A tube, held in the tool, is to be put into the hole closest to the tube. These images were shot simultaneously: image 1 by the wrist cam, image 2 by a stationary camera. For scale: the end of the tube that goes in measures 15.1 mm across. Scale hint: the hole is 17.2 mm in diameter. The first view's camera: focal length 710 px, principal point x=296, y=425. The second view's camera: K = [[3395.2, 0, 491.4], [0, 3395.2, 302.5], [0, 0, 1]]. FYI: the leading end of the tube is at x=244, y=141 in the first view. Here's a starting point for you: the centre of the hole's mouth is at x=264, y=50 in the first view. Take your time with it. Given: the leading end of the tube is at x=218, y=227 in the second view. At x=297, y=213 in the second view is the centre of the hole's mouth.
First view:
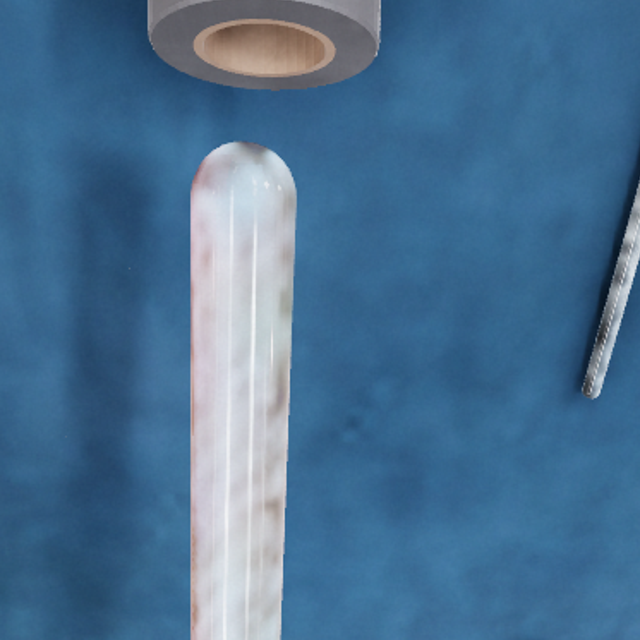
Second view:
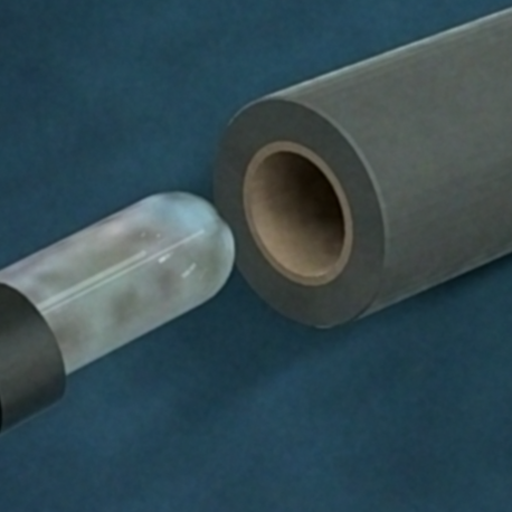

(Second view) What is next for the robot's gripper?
Tilt the tube's back end 5 deg toward the top of the picture and 7 deg to the near side, pivoting on its leading end. Move the tube 2.0 mm toward the bottom of the picture and 1.5 mm to the near side. Then push it straight in.
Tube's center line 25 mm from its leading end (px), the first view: x=241, y=318
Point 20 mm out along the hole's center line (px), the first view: x=261, y=198
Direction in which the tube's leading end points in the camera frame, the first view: [0.04, -0.96, -0.26]
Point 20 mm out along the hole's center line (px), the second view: x=189, y=256
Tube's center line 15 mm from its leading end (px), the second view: x=131, y=272
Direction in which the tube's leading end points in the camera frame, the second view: [0.69, -0.39, 0.60]
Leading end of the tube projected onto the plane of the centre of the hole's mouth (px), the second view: x=284, y=202
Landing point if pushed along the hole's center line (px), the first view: x=246, y=50
